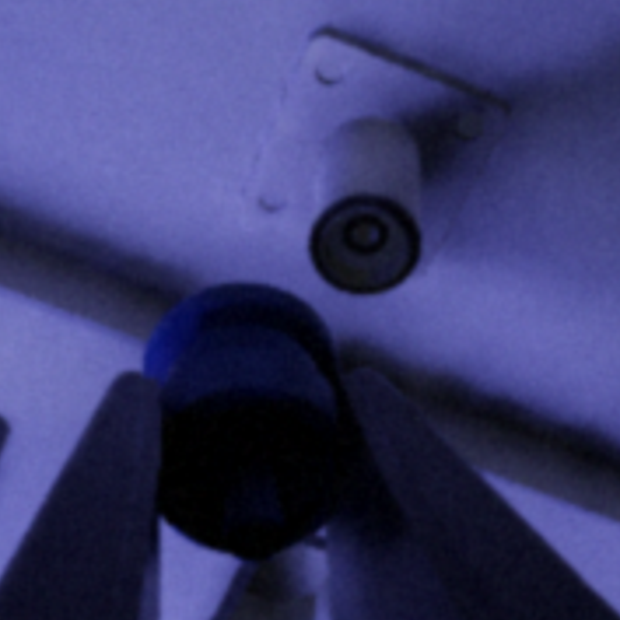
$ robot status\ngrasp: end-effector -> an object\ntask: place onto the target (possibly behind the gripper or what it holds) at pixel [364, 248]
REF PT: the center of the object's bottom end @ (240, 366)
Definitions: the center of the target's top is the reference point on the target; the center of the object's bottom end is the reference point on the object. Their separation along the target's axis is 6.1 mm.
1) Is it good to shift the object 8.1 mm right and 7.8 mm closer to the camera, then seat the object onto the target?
No. Swing the object's tail end 9 degrees left and 4 degrees farther from the camera, pivoting on its leading end. Then make that move, and slide it straight on.
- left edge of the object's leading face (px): (142, 362)
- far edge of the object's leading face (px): (232, 448)
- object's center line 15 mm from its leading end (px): (253, 481)
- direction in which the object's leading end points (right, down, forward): [-0.03, -0.54, 0.84]
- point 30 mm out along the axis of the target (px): (351, 496)
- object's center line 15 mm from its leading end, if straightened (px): (217, 489)
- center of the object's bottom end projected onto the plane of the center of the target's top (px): (248, 324)
